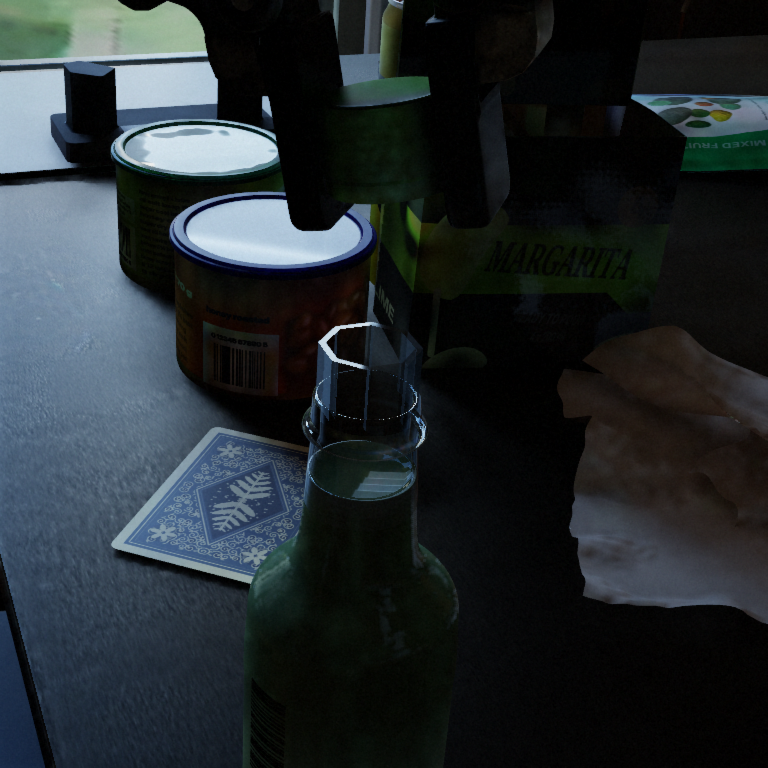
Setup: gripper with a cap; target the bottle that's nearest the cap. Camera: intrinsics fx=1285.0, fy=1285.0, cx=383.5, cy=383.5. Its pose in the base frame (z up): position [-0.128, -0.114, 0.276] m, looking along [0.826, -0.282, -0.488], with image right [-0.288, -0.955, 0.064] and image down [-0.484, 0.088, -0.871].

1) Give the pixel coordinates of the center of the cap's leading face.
(394, 184)

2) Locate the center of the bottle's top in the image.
(370, 345)

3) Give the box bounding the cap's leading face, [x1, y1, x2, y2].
[327, 165, 461, 204]

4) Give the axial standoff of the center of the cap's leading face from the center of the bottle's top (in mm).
31.2 mm

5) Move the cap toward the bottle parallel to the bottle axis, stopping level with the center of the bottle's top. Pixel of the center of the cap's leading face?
(384, 330)

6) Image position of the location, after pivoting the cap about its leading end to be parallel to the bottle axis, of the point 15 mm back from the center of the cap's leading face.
(400, 107)

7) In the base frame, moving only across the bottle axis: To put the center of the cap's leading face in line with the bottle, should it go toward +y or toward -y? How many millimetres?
+y, 4.5 mm

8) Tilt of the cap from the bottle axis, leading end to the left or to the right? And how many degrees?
right, 11°

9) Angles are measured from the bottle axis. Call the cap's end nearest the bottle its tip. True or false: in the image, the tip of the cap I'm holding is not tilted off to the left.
True

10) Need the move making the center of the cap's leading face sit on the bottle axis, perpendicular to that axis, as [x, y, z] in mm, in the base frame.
[-5.6, 4.5, 0.0]

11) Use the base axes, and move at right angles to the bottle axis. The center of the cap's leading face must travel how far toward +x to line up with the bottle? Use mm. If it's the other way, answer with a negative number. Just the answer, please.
-5.6

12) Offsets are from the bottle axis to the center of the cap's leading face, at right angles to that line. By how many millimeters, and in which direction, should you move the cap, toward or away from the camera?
6.7 mm toward the camera

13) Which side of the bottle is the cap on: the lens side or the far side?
the far side

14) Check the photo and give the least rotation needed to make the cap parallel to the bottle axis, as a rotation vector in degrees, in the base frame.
[9, -8, 0]

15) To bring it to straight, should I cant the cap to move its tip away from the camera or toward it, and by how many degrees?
Tip away from the camera, 5°

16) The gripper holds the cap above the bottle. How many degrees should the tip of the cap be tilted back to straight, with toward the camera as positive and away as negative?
-5°

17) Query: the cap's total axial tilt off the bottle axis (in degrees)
12°
